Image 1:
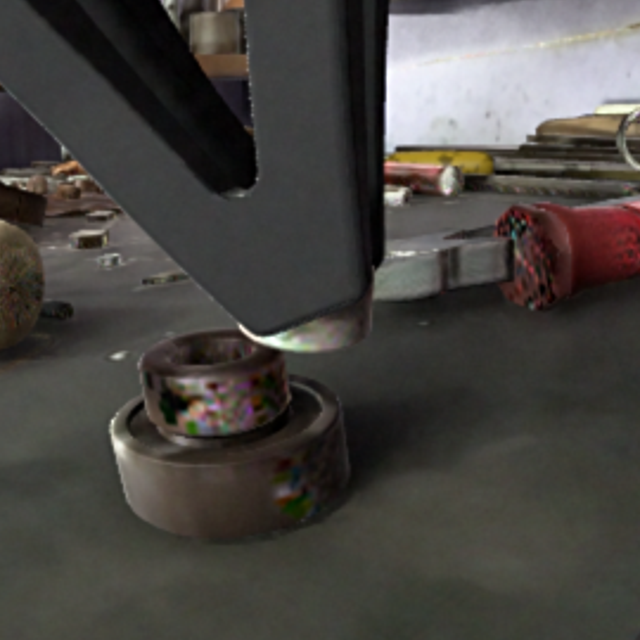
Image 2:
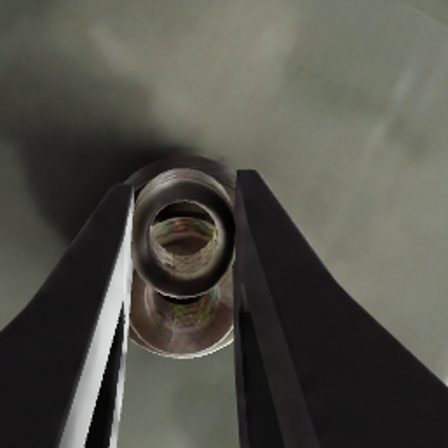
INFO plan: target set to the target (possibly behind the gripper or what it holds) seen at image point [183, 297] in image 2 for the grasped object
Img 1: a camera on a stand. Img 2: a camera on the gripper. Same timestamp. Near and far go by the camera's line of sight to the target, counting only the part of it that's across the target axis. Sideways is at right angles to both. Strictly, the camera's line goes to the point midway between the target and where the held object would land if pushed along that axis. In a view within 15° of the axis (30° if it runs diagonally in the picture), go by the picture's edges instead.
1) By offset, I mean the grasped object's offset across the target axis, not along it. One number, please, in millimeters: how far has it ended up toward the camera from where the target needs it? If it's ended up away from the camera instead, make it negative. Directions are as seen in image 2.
+13 mm
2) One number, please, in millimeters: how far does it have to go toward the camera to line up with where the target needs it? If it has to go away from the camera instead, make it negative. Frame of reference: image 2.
-13 mm
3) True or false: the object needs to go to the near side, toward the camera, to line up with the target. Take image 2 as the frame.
False
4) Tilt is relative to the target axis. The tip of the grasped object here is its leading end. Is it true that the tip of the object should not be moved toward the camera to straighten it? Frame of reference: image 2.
No
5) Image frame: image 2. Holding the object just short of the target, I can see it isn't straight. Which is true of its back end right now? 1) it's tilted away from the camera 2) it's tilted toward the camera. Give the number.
2
